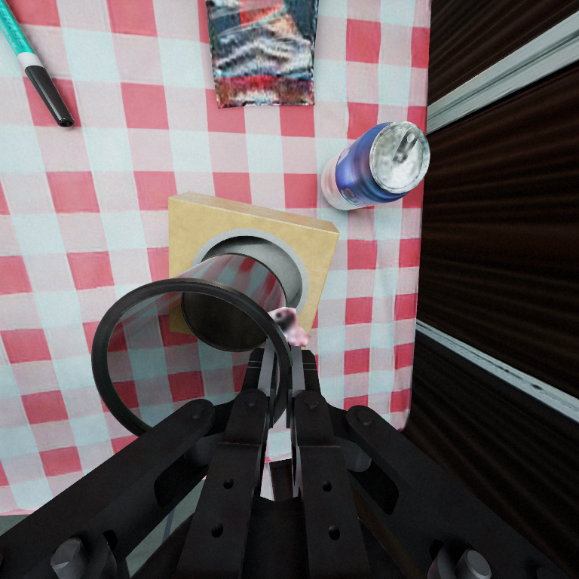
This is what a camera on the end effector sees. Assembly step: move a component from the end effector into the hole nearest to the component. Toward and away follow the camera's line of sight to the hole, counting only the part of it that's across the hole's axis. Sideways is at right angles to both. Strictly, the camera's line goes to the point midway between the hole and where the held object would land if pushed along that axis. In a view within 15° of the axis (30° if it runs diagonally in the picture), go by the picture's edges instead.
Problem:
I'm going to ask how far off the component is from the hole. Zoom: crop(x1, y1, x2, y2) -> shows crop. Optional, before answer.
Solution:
crop(70, 190, 410, 530)
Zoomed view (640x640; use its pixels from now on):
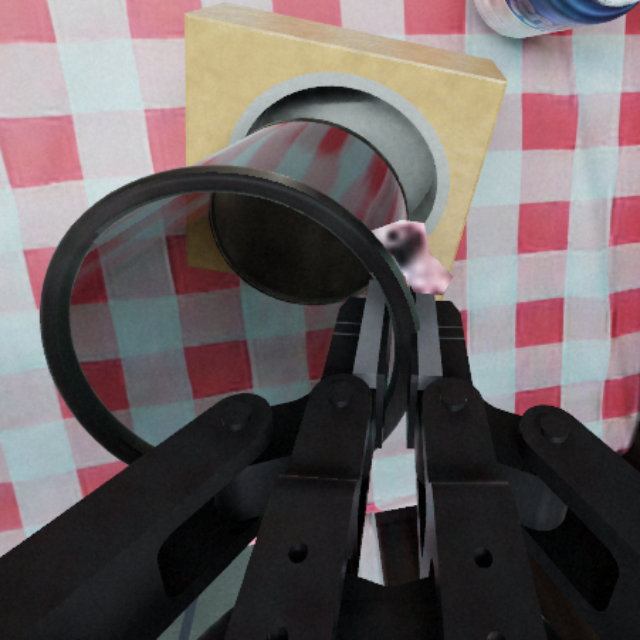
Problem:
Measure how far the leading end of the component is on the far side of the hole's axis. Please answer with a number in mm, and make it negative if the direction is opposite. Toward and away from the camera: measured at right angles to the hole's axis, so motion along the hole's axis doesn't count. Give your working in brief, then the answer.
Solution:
Leading end at [310, 215], hole at [338, 183]
Gap along the axis ≈ 15.2 mm
Pushed straight in, it lands at [316, 198]
Its miss has a component of 21.9 px further from the camera
Scale that way ≈ 1.92 px/mm
Offset = 21.9 / 1.92 = 11.4 mm
=> +11.4
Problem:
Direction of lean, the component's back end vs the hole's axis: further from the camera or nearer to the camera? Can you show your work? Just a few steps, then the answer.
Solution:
Leading end at [310, 215]
50 mm back along its center line: [279, 266]
If it were straight, that would be at [281, 289]
The difference has a component of 20.0 px nearer to the camera
At about 2.37 px/mm, that's 20.0 / 2.37 = 8.4 mm
Its back end leans asin(8.4 / 50) = 10° that way, so its leading end points further from the camera
=> nearer
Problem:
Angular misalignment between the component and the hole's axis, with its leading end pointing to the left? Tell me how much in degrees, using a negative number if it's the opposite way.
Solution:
-4
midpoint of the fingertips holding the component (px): [399, 323]
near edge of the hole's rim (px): [371, 93]
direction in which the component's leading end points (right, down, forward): [0.00, -0.28, 0.96]
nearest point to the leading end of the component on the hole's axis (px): [333, 198]
